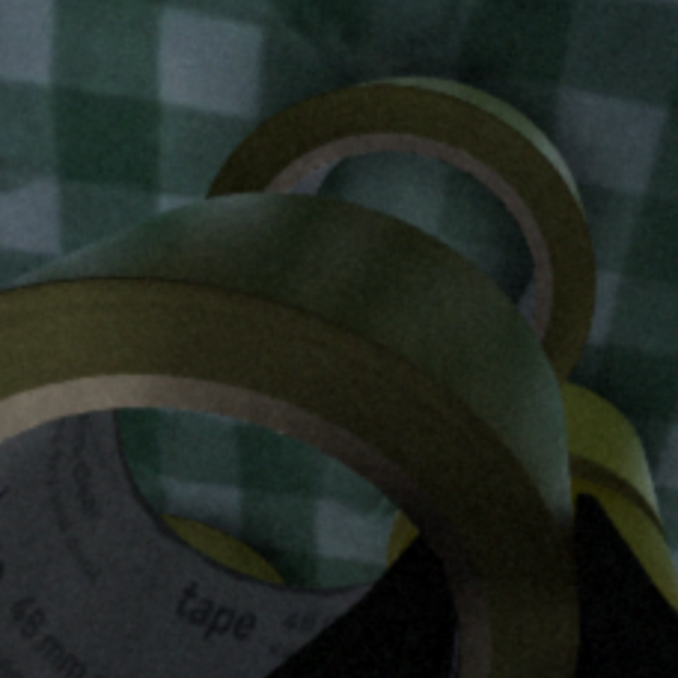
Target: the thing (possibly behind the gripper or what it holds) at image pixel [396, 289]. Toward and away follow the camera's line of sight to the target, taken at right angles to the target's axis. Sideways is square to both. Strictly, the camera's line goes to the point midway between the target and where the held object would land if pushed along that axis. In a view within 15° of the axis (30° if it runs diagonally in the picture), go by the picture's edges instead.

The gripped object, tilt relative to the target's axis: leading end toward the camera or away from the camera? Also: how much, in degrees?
0 degrees

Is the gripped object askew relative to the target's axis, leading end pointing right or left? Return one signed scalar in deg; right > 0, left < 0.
0

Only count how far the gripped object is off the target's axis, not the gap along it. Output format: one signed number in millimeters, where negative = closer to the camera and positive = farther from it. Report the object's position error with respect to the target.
19

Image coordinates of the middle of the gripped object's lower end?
[306, 443]

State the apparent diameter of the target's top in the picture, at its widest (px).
410 px

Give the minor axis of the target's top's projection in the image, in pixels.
367 px

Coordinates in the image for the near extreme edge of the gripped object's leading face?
[432, 232]

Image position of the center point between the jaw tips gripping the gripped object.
[519, 527]

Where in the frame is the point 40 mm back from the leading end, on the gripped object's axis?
[204, 618]

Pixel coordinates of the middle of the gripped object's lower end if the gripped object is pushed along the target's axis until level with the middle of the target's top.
[366, 342]

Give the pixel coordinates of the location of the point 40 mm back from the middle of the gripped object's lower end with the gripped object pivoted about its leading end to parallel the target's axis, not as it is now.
[203, 617]
